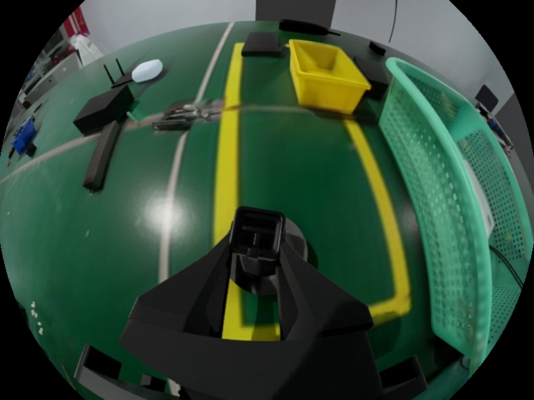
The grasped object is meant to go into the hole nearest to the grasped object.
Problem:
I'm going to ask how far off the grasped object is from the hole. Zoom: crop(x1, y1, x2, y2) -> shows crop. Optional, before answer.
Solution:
crop(190, 180, 330, 320)
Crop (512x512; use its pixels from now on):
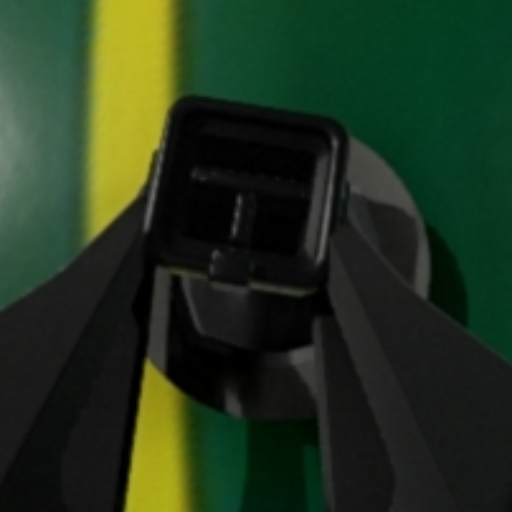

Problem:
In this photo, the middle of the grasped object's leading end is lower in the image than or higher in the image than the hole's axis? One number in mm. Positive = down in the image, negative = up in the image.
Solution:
-7.9

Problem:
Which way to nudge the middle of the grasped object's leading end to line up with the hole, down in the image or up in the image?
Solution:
Down

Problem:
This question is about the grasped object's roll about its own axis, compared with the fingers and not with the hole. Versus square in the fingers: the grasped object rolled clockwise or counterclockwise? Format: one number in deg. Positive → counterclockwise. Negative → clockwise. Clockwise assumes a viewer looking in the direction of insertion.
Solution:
-8
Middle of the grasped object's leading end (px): (248, 218)
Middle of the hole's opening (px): (275, 264)
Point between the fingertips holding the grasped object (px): (236, 226)
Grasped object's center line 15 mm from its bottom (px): (247, 200)
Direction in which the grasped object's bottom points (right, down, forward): [-0.03, 0.40, 0.92]
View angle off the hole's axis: 8 degrees

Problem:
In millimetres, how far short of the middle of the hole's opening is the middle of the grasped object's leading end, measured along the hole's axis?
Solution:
Unclear when looking along the axis: roughly 4 to 18 mm. A side view would settle it.
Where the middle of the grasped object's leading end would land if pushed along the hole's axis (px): (248, 223)
